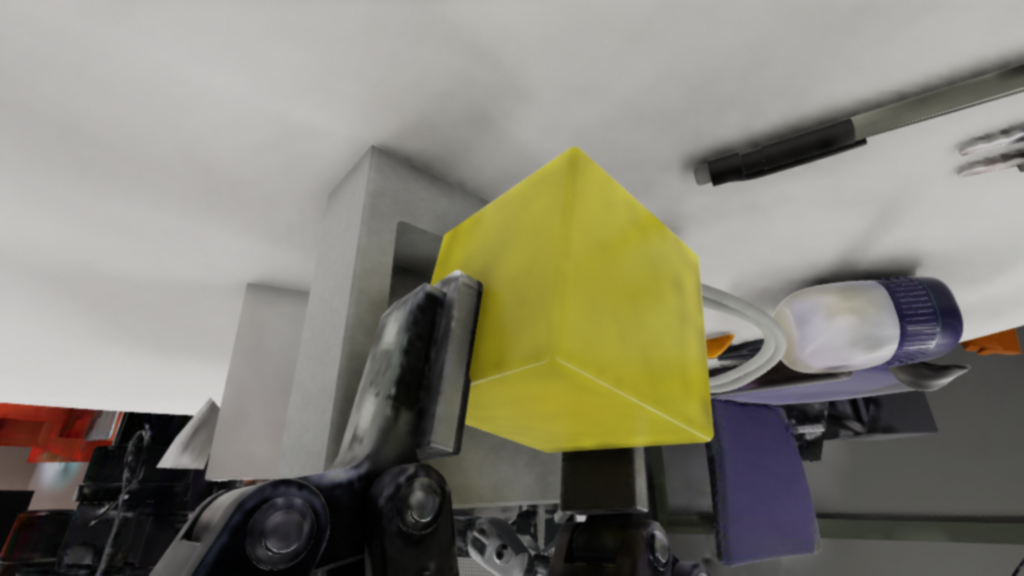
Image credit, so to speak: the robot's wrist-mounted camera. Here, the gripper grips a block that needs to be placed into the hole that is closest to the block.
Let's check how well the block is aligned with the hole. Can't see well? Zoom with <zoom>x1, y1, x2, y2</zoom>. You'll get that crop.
<zoom>200, 90, 680, 570</zoom>
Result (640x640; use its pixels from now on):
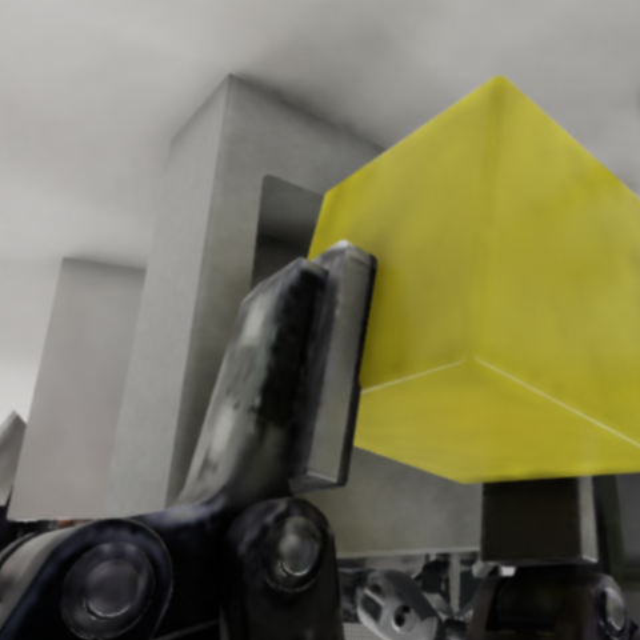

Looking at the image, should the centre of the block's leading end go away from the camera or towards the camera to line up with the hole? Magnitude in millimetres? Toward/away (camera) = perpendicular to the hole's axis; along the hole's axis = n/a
8 mm away

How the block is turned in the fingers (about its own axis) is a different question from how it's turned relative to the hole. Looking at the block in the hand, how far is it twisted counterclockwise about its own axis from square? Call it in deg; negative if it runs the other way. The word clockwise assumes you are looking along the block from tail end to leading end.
-1

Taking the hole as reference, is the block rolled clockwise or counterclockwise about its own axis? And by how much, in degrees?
12 deg clockwise

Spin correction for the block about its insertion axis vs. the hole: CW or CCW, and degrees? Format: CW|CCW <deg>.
CCW 12

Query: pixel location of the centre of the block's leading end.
x=393, y=338

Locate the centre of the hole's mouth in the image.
x=348, y=297

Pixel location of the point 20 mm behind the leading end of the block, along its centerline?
x=460, y=316

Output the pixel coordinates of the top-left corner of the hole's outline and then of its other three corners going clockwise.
x=263, y=172, x=424, y=234, x=426, y=412, x=239, y=386

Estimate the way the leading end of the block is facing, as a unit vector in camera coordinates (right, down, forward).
[-0.66, 0.30, 0.69]

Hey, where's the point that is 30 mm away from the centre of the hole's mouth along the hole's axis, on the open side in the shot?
x=431, y=260

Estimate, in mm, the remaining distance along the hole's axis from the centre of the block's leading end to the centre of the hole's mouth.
19 mm

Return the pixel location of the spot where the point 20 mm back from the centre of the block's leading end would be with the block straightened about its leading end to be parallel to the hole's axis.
x=460, y=316

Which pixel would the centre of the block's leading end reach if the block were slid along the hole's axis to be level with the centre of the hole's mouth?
x=342, y=355
